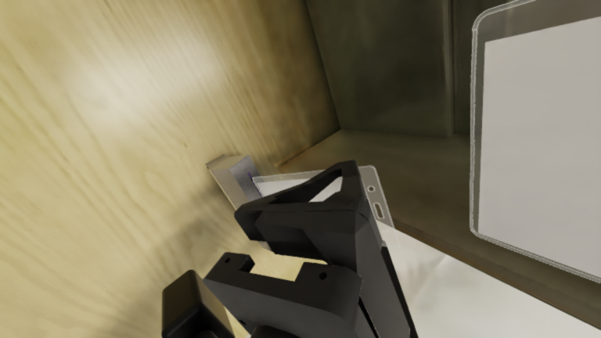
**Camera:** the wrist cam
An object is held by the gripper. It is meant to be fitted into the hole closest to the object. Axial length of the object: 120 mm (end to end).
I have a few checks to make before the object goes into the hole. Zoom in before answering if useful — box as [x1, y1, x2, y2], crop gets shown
[240, 118, 460, 338]
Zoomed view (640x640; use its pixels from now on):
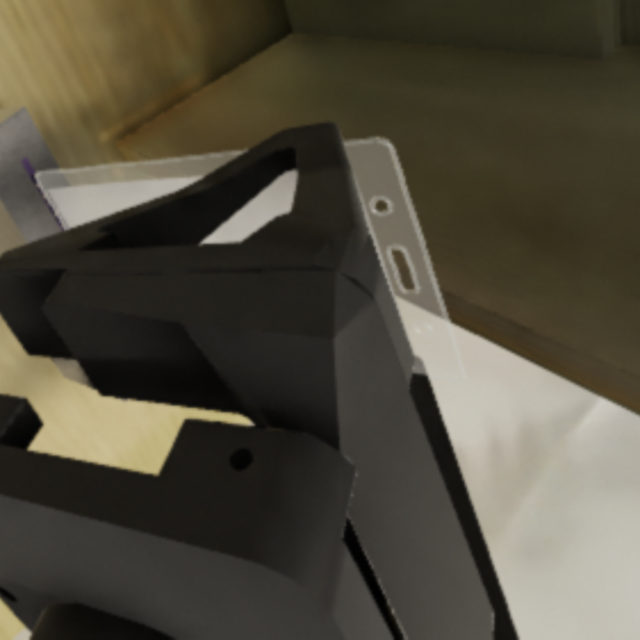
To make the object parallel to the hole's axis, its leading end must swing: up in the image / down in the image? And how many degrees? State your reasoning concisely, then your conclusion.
Leading end at [83, 260]
50 mm back along its center line: [195, 263]
If it were straight, that would be at [186, 277]
The difference has a component of 15.6 px up in the image
At about 3.38 px/mm, that's 15.6 / 3.38 = 4.6 mm
Its back end leans asin(4.6 / 50) = 5° that way, so its leading end points down in the image
Final answer: up, 5°
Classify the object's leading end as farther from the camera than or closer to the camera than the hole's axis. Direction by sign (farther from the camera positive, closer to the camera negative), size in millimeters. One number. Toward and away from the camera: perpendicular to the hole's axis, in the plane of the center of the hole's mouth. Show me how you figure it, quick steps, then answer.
Leading end at [83, 260], hole at [84, 260]
Gap along the axis ≈ 3.8 mm
Pushed straight in, it lands at [76, 259]
Its miss has a component of 7.8 px closer to the camera
Scale that way ≈ 2.2 px/mm
Offset = 7.8 / 2.2 = 3.5 mm
Final answer: -3.5
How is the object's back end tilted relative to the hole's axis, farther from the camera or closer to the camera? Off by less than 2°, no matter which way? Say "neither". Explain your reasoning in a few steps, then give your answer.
If it were straight, the object would be seen about 38° from end-on
It's seen about 43° from end-on
Its back end leans 43 - 38 = 5° farther from the camera, so its leading end points closer to the camera
Final answer: farther
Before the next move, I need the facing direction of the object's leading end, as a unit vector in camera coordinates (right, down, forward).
[-0.78, 0.09, 0.62]
